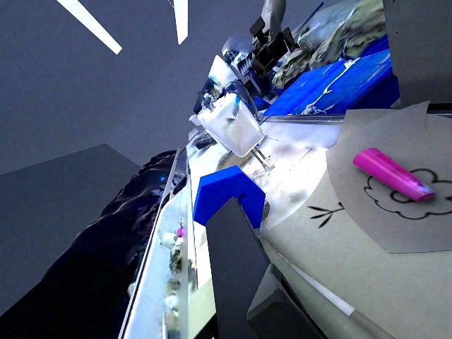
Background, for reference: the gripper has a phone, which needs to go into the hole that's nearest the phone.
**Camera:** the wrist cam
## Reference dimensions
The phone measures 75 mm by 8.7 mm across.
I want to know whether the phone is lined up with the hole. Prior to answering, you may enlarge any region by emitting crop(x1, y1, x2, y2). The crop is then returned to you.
crop(130, 89, 380, 339)
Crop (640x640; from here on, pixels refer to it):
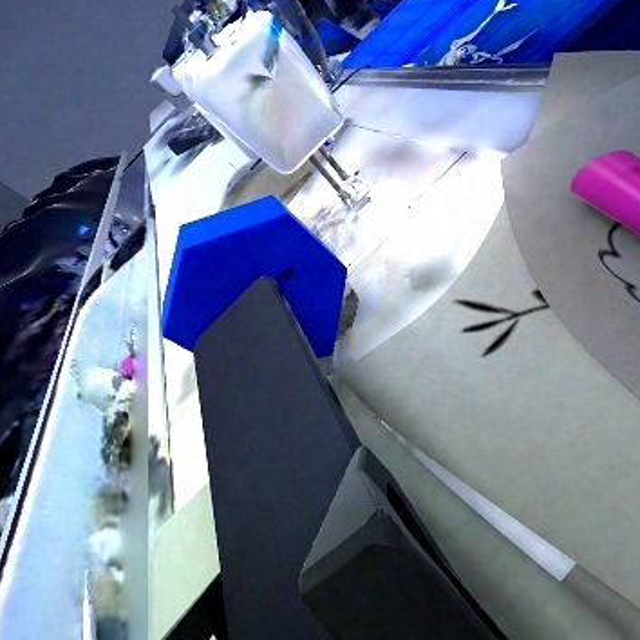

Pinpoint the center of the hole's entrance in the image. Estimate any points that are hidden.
(258, 302)

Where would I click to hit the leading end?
(231, 309)

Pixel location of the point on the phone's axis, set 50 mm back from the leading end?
(249, 370)

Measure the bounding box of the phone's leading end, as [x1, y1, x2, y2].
[197, 275, 266, 342]

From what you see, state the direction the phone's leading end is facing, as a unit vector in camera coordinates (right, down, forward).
[-0.23, -0.40, 0.89]

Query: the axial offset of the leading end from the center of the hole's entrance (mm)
18.7 mm

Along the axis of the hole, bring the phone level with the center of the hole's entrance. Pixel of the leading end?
(226, 292)

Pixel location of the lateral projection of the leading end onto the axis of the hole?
(264, 319)

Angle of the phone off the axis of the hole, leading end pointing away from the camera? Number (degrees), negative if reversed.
-1

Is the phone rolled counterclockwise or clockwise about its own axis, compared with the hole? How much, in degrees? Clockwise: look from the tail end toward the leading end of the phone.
Counterclockwise, 1 degree

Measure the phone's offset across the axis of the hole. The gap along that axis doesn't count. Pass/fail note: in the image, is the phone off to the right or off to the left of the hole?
Off to the left

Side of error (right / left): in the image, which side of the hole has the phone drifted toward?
Left

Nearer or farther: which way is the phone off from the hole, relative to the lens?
Nearer

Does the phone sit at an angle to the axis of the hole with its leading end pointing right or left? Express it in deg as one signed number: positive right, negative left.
0
